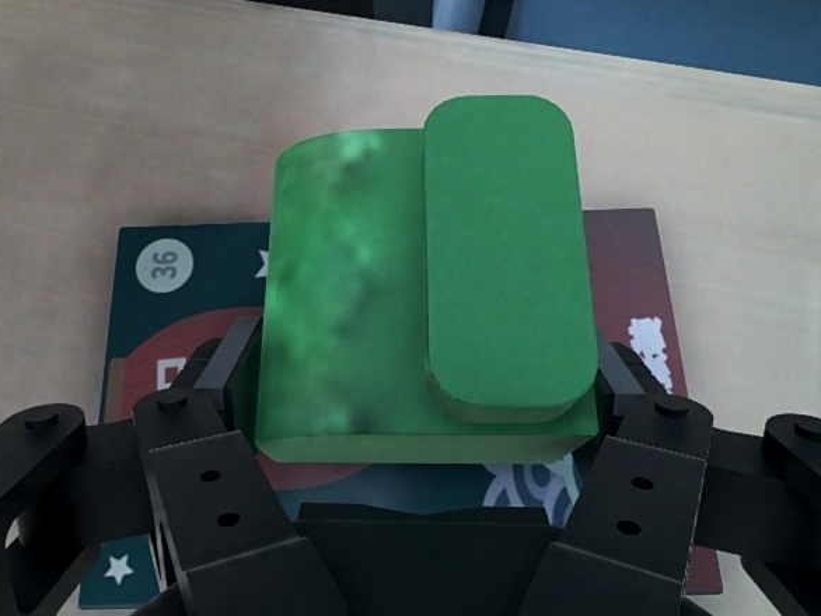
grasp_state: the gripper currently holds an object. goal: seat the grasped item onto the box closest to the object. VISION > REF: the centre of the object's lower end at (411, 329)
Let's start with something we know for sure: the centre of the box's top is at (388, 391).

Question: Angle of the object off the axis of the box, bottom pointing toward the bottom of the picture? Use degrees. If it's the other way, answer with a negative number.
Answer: +2

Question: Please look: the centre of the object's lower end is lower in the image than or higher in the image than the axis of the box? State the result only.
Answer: Higher

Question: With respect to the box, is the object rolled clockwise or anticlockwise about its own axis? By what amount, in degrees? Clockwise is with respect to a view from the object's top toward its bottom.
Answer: Clockwise, 2°

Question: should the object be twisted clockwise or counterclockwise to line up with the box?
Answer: counterclockwise

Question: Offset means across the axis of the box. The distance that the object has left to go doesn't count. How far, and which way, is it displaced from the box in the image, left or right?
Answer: 6 mm right

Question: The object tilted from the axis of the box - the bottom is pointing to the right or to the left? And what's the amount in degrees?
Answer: 0°

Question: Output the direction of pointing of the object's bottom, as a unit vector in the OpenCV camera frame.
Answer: [0.04, 0.37, 0.93]

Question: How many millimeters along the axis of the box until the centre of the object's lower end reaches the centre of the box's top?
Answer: Can't tell exactly from nearly end-on: roughly 1 to 19 mm. A look from the side would help.

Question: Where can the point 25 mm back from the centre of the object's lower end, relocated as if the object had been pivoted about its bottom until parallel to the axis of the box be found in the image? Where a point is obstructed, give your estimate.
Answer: (413, 297)

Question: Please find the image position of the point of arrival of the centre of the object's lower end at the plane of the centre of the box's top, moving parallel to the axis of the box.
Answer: (411, 341)
